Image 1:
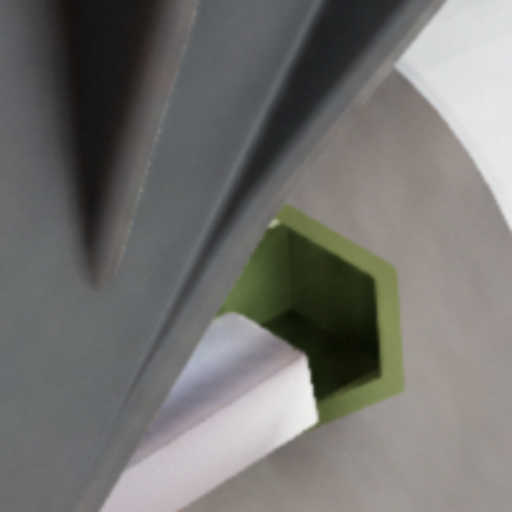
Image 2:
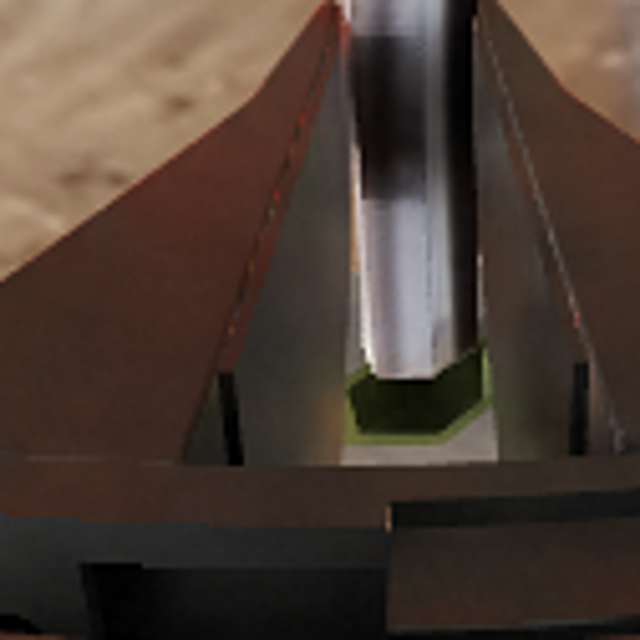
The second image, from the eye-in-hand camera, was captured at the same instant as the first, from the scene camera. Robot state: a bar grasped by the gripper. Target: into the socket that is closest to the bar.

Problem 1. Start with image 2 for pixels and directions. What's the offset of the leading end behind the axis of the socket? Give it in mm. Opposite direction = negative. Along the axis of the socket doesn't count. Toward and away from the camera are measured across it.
3.4

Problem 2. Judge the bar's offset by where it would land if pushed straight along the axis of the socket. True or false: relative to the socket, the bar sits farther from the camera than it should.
True

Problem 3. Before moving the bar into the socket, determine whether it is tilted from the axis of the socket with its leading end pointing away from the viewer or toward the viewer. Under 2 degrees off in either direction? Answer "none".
Toward

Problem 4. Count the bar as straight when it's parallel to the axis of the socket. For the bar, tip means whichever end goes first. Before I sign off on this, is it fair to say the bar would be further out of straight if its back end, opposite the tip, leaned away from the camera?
Yes
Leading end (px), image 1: (253, 372)
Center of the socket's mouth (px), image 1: (285, 318)
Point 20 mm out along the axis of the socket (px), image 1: (77, 424)
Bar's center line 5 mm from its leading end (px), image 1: (204, 401)
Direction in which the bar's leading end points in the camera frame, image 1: [0.60, -0.44, 0.67]
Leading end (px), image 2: (421, 353)
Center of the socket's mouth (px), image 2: (422, 389)
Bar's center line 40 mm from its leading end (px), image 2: (409, 70)
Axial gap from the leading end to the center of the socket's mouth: 2.8 mm
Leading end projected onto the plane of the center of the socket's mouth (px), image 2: (422, 368)
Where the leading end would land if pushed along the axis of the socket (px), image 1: (280, 358)
